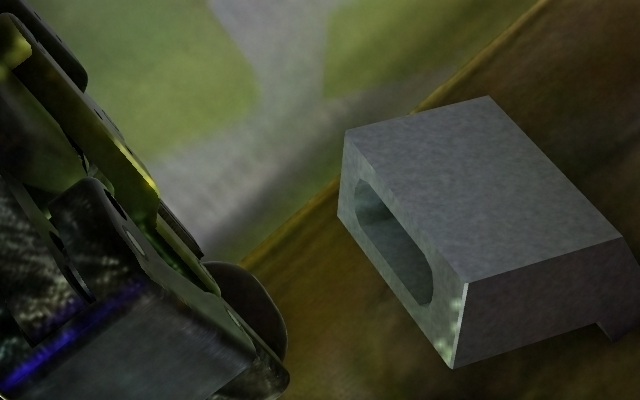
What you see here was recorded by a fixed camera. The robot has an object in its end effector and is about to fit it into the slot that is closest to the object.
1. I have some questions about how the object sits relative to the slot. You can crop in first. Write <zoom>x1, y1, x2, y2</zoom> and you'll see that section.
<zoom>220, 50, 570, 400</zoom>
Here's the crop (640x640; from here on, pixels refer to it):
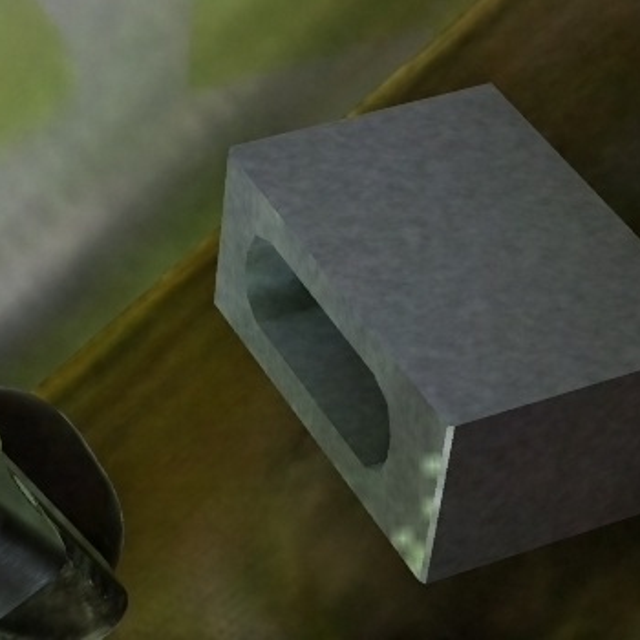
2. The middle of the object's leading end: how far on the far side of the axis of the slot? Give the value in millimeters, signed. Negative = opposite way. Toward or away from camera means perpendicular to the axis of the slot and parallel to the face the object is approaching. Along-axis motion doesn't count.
3.1
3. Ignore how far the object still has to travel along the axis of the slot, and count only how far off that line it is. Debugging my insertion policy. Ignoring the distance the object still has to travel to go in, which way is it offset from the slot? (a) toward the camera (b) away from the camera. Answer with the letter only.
b
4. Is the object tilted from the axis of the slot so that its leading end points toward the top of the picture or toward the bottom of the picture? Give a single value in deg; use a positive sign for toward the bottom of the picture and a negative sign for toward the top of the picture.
-8
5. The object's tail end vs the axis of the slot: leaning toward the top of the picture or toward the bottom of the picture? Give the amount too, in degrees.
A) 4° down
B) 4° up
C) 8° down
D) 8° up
C
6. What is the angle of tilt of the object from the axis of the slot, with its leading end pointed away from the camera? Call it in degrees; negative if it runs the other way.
-8
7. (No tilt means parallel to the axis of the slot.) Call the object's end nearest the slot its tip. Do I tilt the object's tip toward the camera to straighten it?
No.
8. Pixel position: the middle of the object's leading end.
(96, 463)
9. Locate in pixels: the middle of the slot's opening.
(314, 350)
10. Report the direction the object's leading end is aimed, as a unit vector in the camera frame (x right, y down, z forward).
[0.89, -0.39, 0.24]
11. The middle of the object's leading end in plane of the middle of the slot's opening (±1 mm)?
no
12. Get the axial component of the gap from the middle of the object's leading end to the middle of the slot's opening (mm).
31.2
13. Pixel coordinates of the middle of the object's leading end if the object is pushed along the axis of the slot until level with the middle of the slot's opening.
(318, 399)
